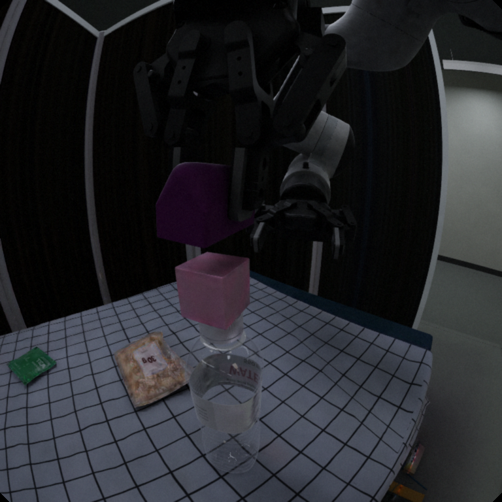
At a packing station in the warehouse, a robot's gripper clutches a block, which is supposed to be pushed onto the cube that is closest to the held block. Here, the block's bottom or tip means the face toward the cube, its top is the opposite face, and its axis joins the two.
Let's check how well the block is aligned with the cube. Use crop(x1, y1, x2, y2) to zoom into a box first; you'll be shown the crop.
crop(100, 110, 300, 310)
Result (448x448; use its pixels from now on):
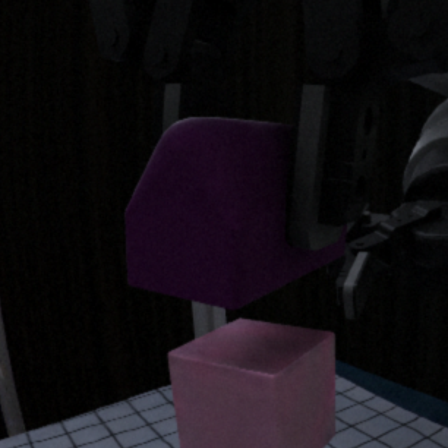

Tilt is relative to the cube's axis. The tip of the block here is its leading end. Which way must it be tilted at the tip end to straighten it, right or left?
right

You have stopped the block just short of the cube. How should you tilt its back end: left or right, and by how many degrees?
Left, 4°

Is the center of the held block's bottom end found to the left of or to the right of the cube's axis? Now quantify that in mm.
left, 0.6 mm

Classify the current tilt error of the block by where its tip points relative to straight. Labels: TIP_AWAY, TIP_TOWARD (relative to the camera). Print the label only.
TIP_AWAY

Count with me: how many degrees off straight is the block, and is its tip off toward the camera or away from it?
4 degrees, away from the camera.
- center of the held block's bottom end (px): (248, 267)
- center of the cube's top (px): (253, 341)
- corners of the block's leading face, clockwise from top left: (123, 285), (257, 239), (345, 254), (235, 312)
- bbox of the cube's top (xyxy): [164, 316, 336, 375]
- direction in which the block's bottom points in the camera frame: [-0.09, 0.94, 0.34]
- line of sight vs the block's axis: 75°
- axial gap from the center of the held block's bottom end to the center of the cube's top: 20.6 mm
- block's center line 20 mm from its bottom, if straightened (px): (246, 191)
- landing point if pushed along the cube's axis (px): (251, 341)
